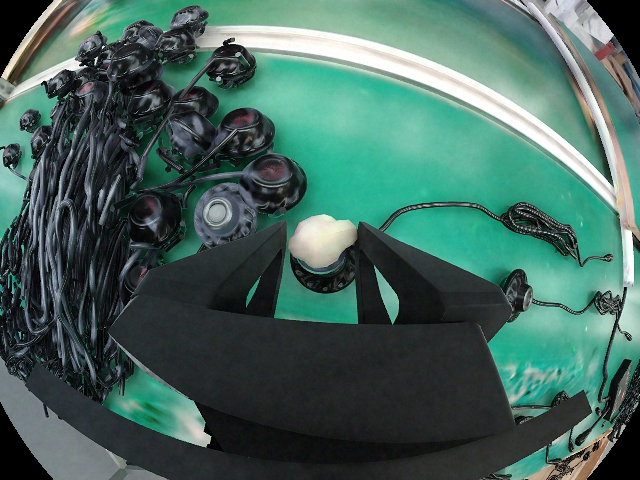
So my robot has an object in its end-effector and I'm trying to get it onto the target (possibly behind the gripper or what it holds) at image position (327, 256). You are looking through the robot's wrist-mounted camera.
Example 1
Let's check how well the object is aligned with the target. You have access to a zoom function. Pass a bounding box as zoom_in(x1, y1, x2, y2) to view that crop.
zoom_in(270, 200, 370, 300)
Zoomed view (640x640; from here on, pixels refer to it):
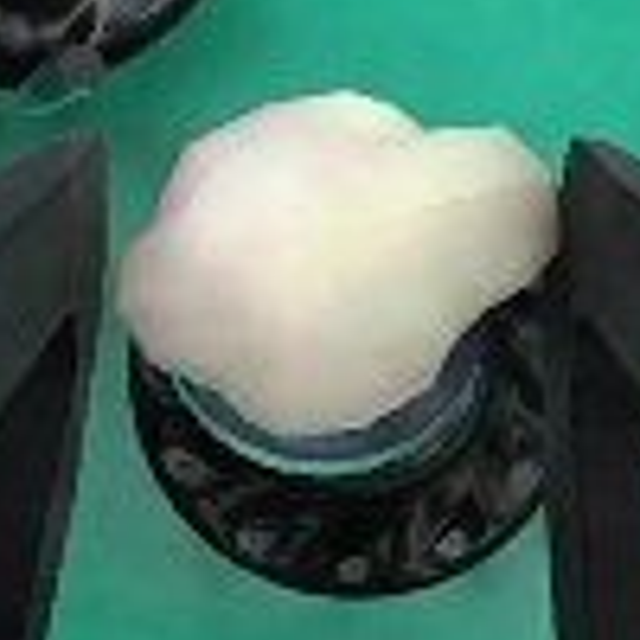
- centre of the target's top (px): (367, 364)
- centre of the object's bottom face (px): (322, 311)
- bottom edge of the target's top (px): (367, 480)
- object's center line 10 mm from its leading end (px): (327, 275)
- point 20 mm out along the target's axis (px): (386, 353)
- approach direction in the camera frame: [-0.04, 0.11, 0.99]
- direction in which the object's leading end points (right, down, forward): [-0.03, 0.29, 0.96]
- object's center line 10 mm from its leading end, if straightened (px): (327, 301)
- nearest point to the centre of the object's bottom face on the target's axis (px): (374, 360)
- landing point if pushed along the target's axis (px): (318, 319)
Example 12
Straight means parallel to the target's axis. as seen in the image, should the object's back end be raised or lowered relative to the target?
it should be lowered.
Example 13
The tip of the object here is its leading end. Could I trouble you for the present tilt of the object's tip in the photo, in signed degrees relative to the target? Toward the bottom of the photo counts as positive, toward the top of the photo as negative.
+11°
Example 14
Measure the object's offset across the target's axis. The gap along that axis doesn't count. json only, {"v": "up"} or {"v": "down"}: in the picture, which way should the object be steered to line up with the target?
{"v": "down"}
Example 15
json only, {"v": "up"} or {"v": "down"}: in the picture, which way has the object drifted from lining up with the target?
{"v": "up"}
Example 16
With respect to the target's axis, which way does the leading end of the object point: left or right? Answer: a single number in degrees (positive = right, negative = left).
0
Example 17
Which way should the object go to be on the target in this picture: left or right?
right
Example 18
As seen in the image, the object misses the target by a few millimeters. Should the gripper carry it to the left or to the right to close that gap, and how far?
To the right, 3.9 mm
